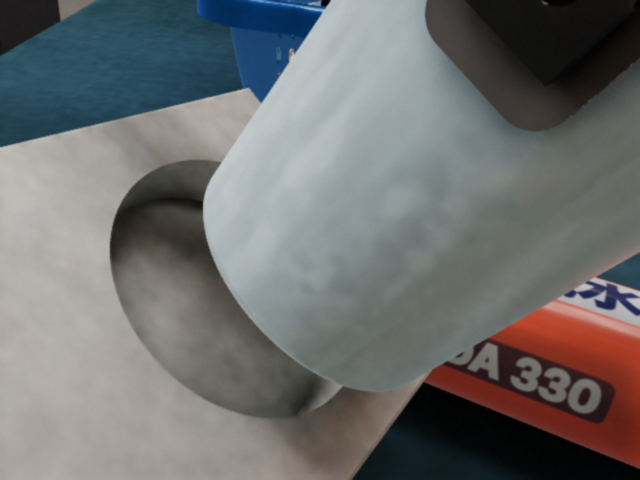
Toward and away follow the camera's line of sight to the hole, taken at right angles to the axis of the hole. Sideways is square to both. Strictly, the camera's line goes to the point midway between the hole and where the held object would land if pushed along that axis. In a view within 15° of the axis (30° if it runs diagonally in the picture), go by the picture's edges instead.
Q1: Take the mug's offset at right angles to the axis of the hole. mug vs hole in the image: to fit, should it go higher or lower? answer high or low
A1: high

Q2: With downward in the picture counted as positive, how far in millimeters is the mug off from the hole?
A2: +9 mm

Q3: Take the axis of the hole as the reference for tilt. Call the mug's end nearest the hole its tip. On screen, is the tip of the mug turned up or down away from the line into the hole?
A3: down

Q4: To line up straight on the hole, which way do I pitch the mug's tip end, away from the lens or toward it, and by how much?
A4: Away from the lens, 10°

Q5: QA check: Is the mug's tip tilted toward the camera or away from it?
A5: The tip is tilted 10° toward the camera.

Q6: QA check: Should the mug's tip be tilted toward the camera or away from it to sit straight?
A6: The tip should be tilted 10° away from the camera.

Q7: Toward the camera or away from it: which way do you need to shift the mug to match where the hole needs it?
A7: Toward

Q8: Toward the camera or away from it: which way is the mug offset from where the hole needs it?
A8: Away
